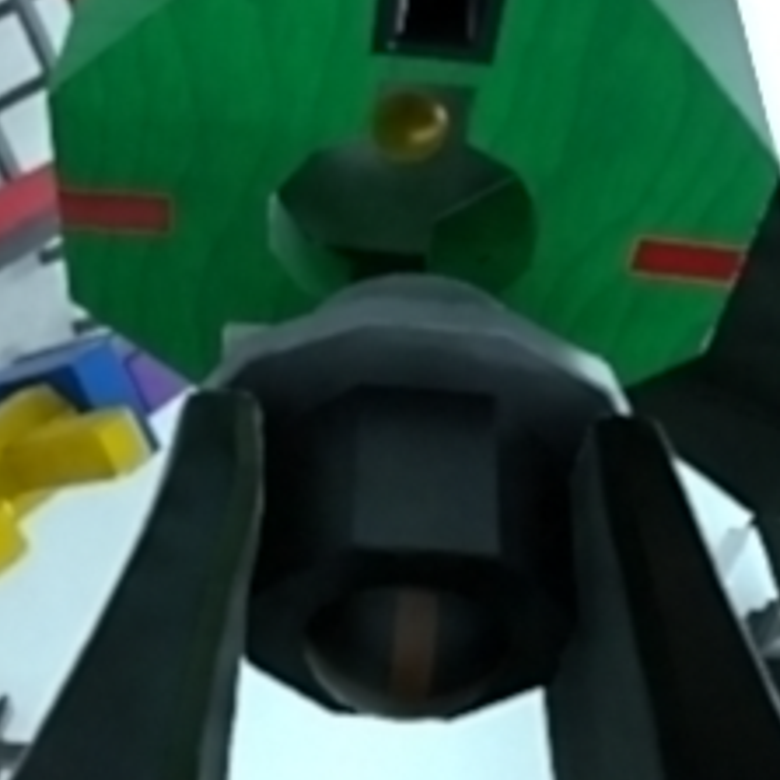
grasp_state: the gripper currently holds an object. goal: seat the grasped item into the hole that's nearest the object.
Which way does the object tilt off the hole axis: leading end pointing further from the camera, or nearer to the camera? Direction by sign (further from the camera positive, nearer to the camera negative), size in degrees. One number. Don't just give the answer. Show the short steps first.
If it were straight, the object would be seen about 51° from end-on
It's seen about 46° from end-on
Its rear end leans 51 - 46 = 5° nearer to the camera, so its leading end points further from the camera
=> 5

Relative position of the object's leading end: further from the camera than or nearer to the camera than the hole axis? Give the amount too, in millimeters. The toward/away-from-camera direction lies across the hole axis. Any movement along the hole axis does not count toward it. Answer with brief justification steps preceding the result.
Leading end at (411, 354), hole at (405, 230)
Gap along the axis ≈ 8.6 mm
Pushed straight in, it lands at (413, 287)
Its miss has a component of 56.7 px further from the camera
Scale that way ≈ 7.09 px/mm
Offset = 56.7 / 7.09 = 8.0 mm
=> further, 8.0 mm

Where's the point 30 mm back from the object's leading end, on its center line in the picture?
(406, 623)

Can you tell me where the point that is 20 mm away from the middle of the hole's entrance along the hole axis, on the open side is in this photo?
(401, 399)

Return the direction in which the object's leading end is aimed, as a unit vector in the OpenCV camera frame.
[-0.01, -0.80, 0.60]

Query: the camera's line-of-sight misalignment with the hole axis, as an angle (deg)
46°

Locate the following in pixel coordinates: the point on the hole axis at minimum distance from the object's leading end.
(403, 298)

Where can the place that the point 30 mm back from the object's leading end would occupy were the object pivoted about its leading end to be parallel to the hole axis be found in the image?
(407, 637)
